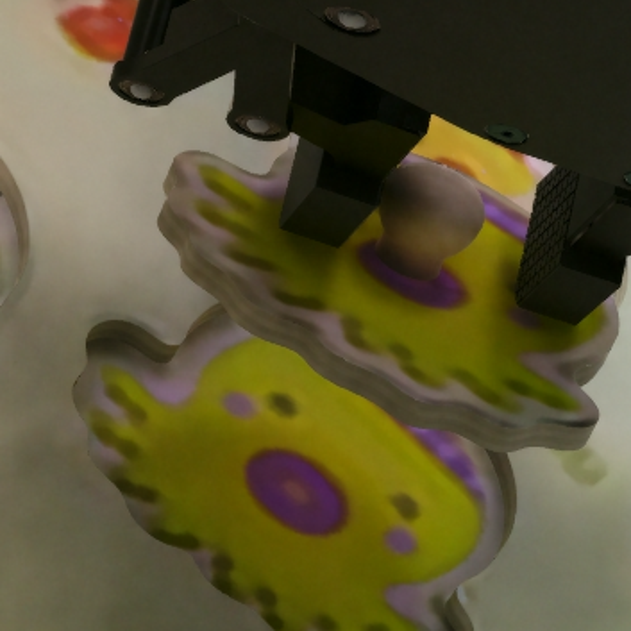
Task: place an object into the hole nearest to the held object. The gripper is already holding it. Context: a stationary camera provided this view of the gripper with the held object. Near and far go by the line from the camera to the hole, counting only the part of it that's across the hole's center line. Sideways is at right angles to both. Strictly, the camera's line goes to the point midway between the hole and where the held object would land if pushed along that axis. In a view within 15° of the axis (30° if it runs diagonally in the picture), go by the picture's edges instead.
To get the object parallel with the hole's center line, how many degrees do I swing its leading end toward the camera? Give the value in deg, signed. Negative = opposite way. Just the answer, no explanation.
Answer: -11
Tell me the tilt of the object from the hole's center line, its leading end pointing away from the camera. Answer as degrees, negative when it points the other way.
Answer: -11
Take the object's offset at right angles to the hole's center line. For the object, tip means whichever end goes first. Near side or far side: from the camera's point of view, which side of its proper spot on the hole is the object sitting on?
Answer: Far side
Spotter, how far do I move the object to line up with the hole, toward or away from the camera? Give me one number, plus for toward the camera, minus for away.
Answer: +2.4 mm
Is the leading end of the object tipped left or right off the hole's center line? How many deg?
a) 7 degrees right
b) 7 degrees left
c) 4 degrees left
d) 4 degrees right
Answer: a
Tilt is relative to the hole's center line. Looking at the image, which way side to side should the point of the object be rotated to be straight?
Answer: Left
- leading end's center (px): (395, 295)
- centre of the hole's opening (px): (307, 467)
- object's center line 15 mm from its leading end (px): (443, 193)
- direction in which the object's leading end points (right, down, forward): [-0.40, 0.79, 0.46]
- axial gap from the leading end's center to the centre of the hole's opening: 29.1 mm
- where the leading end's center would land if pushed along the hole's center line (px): (297, 444)
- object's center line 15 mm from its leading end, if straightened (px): (449, 213)
